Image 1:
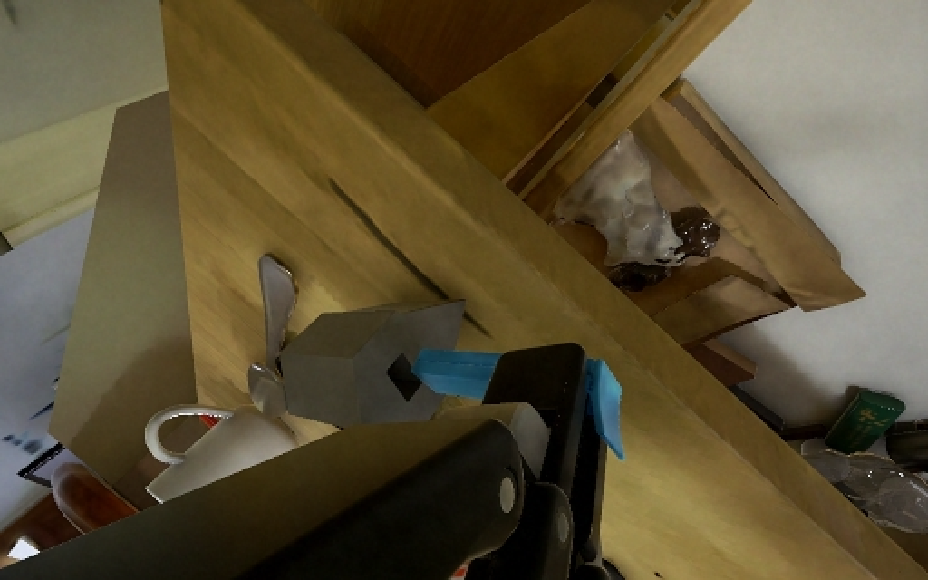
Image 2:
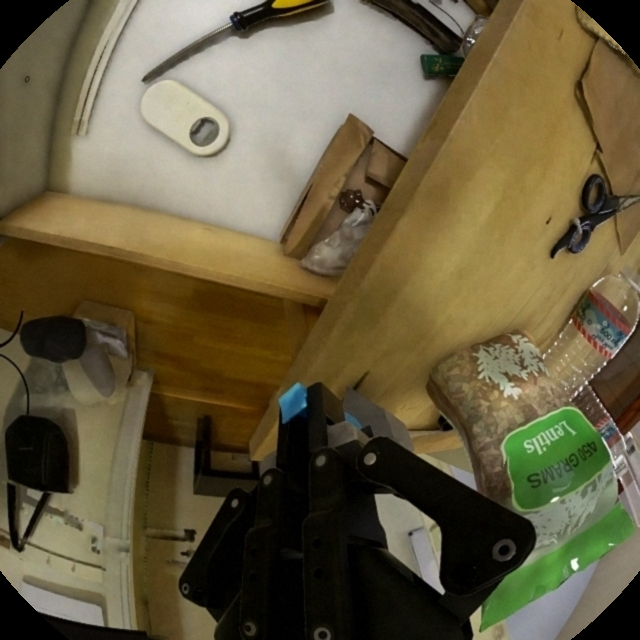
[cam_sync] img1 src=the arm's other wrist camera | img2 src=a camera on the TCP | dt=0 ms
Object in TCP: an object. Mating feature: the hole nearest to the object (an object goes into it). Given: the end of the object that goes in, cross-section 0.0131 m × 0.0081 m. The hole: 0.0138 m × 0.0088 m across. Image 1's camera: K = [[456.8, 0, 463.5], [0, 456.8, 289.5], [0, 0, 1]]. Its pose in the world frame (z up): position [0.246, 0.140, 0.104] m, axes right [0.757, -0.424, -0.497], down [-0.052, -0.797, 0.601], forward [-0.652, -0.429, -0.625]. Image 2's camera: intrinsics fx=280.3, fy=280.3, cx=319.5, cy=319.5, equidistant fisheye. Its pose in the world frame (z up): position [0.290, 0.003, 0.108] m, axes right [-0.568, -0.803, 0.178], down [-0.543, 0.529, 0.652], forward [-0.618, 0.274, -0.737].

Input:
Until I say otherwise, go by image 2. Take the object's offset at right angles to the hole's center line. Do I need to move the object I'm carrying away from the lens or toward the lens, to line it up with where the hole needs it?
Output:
I need to move it toward the lens.
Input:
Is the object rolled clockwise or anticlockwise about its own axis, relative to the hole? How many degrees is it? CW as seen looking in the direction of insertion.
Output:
anticlockwise, 14°
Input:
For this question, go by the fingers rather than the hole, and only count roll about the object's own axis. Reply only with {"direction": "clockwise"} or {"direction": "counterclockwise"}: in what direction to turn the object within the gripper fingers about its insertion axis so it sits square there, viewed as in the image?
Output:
{"direction": "clockwise"}
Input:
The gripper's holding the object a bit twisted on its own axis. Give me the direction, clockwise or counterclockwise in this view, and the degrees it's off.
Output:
Counterclockwise, 15°
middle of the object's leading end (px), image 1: (428, 370)
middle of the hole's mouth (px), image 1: (404, 377)
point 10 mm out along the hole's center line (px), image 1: (427, 379)
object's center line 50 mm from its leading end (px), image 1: (581, 386)
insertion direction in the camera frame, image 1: [-0.76, 0.05, 0.65]
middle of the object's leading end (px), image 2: (350, 429)
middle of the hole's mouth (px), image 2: (362, 435)
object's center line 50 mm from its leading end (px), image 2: (299, 401)
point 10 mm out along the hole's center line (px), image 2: (354, 431)
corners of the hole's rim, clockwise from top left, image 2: (351, 433), (369, 424), (373, 436), (354, 445)
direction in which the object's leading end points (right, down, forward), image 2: [0.56, 0.54, 0.62]
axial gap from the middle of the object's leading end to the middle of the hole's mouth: 10.3 mm
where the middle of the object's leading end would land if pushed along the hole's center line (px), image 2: (358, 433)
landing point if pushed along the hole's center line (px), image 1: (405, 368)
